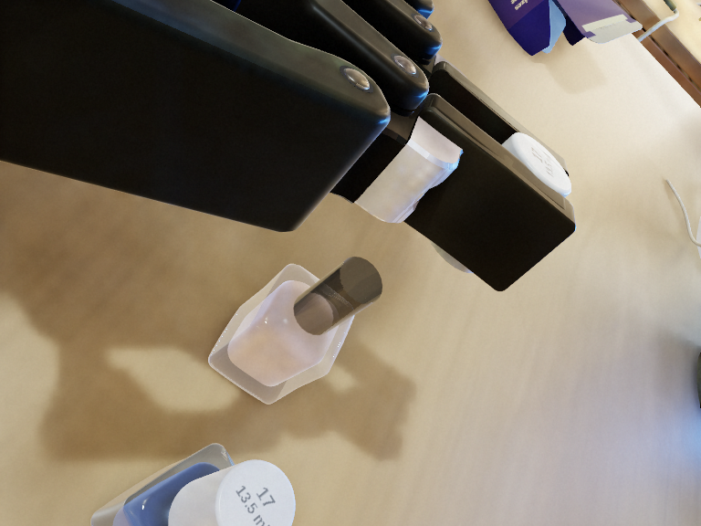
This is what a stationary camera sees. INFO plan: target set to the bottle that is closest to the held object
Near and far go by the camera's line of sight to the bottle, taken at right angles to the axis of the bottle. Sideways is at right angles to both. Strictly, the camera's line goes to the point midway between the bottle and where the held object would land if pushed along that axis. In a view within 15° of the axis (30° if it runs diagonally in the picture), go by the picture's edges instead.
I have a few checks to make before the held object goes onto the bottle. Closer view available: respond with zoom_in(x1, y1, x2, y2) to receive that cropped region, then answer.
zoom_in(210, 0, 580, 370)
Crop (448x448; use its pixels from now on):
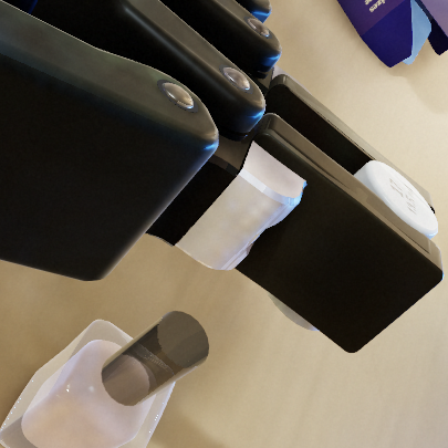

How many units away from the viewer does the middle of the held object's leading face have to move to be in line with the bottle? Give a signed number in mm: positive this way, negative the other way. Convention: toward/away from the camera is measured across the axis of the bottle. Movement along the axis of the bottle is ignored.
-5

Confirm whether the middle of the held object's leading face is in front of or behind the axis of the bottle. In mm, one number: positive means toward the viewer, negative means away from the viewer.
-5

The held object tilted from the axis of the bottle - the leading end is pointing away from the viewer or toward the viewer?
toward

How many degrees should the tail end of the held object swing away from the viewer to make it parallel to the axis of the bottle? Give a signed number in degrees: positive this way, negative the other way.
-13

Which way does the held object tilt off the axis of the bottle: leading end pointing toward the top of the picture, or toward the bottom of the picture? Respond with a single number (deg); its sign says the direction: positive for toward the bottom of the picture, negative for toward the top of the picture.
8

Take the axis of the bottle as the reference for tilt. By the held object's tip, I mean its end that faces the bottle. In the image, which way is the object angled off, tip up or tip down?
Tip down

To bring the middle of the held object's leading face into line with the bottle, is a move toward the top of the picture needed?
yes

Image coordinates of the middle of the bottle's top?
(183, 338)

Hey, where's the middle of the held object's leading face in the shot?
(293, 294)

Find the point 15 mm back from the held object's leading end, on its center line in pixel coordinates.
(351, 243)

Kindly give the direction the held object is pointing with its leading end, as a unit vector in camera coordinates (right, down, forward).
[-0.58, 0.58, 0.57]

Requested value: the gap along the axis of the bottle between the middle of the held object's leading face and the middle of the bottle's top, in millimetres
27 mm

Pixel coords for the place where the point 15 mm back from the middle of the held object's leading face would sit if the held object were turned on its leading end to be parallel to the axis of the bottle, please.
(350, 257)

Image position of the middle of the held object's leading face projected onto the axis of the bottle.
(263, 283)

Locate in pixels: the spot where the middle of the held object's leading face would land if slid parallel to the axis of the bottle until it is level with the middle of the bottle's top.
(211, 347)
